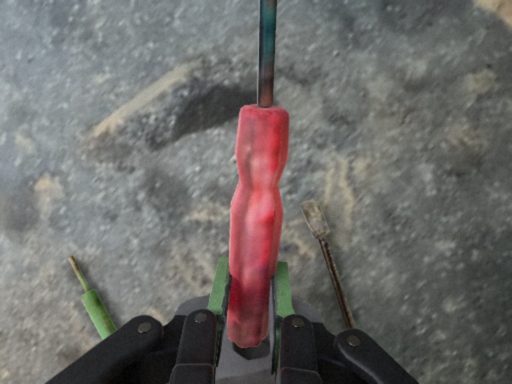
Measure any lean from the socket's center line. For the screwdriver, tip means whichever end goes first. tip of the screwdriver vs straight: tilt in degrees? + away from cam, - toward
-2°
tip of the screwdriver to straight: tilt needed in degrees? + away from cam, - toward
+2°
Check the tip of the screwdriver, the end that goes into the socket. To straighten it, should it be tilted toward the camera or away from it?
Away from it
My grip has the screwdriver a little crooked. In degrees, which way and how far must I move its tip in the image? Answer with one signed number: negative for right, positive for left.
-8°
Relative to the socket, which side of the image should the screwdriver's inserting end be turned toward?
Right
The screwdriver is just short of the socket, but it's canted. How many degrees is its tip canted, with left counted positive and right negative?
+8°
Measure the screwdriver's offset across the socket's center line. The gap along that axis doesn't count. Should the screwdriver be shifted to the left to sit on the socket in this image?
No
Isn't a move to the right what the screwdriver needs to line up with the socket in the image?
Yes
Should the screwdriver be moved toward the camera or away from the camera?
away from the camera
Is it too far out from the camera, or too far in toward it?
Too far in toward the camera, 10 mm.
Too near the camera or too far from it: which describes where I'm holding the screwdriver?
Too near the camera.
